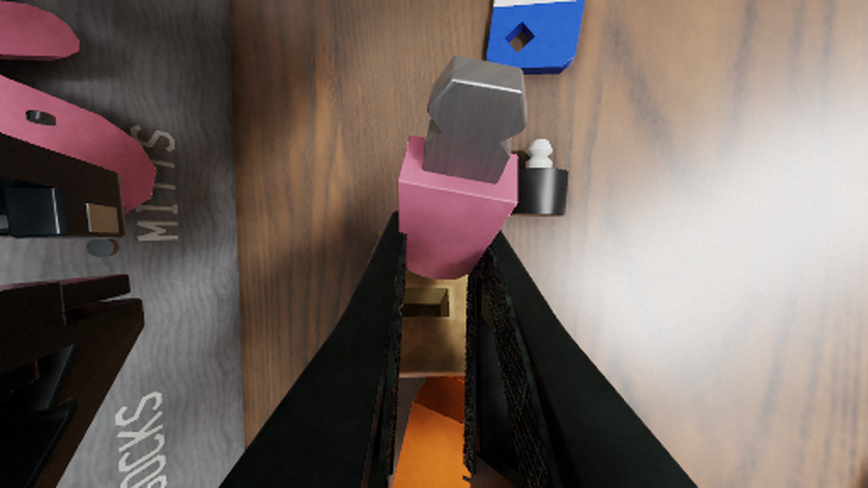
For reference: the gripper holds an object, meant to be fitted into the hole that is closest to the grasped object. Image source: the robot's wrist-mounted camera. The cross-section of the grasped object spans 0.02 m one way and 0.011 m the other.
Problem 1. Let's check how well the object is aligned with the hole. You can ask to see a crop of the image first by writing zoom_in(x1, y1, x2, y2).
zoom_in(120, 0, 590, 470)
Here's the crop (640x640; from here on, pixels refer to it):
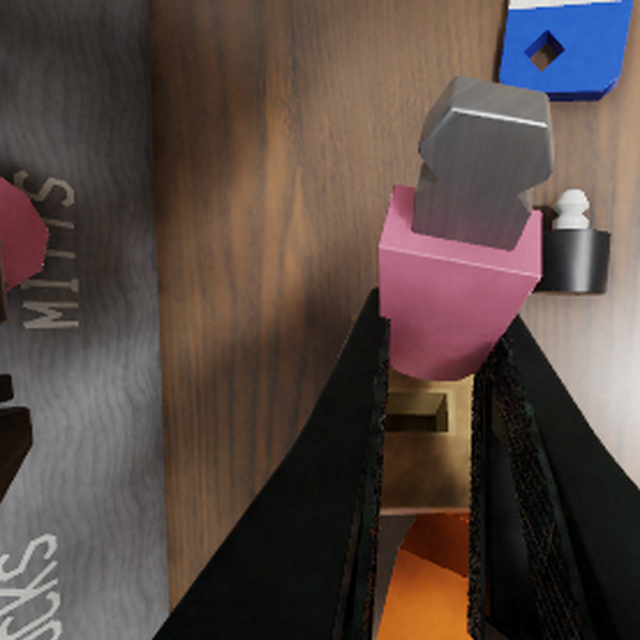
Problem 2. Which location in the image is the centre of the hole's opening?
[413, 411]
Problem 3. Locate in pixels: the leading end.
[428, 357]
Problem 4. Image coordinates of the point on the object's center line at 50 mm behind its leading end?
[477, 182]
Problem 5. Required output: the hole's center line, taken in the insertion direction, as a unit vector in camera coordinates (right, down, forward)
[-0.12, 0.48, 0.87]
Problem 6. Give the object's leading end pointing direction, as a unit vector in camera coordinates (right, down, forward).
[-0.10, 0.44, 0.89]
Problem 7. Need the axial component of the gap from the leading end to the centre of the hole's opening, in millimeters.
31.0 mm
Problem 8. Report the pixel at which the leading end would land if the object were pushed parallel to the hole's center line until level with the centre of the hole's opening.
[415, 400]
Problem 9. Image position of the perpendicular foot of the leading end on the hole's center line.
[425, 371]
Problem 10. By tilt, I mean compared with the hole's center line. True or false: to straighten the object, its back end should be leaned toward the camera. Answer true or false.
false
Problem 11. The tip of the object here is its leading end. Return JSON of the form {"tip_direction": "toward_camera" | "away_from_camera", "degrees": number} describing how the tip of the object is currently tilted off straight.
{"tip_direction": "away_from_camera", "degrees": 3}
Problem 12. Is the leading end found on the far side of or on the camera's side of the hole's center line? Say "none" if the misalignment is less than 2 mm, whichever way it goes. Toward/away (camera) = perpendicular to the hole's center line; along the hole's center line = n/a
far side
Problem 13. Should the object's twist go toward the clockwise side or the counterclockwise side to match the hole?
counterclockwise
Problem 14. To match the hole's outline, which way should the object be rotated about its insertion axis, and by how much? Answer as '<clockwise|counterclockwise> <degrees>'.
counterclockwise 10
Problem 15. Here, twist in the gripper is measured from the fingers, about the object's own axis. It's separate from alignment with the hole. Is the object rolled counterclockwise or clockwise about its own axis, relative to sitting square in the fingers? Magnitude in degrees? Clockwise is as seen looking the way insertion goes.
clockwise, 8°
